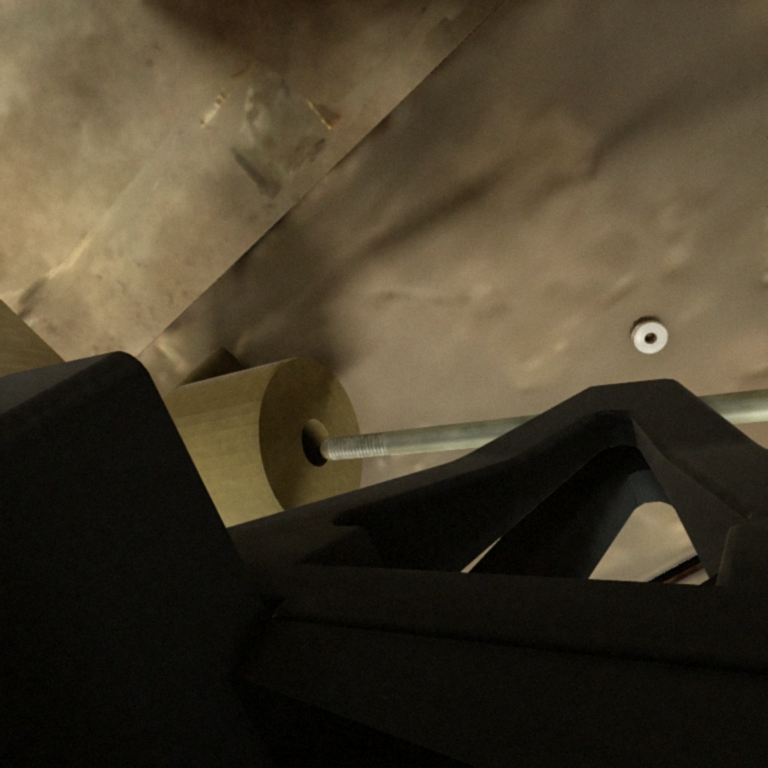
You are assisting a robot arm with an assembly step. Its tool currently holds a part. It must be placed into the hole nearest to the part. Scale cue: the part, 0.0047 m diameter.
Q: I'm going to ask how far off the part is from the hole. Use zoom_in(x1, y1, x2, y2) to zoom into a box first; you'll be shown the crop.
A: zoom_in(260, 380, 400, 520)
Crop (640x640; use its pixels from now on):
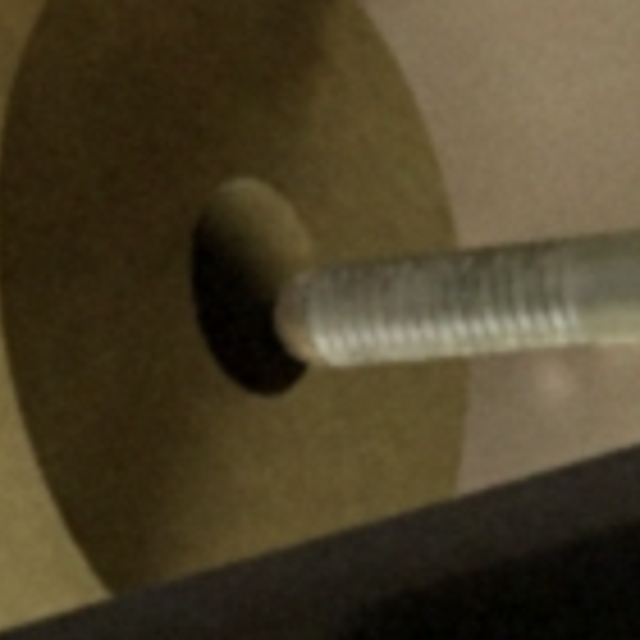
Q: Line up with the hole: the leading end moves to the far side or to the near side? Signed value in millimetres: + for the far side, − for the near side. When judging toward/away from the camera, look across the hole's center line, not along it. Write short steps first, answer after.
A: Leading end at (288, 319), hole at (257, 286)
Gap along the axis ≈ 3.9 mm
Pushed straight in, it lands at (218, 331)
Its miss has a component of 45.2 px to the near side
Scale that way ≈ 12.74 px/mm
Offset = 45.2 / 12.74 = 3.5 mm
=> 3.5
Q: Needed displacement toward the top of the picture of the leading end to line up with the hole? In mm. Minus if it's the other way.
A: 1.7
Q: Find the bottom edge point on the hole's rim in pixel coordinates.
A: (274, 396)
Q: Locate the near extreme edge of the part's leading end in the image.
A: (260, 324)
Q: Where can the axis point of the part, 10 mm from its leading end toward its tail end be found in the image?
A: (477, 300)
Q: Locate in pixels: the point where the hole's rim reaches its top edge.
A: (240, 177)
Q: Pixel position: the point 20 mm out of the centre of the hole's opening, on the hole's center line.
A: (629, 223)
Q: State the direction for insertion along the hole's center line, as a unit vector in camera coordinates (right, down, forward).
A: [-0.86, 0.18, 0.48]
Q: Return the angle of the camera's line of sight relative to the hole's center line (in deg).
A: 55
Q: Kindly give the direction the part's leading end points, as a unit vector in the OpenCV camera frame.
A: [-0.86, 0.13, 0.49]
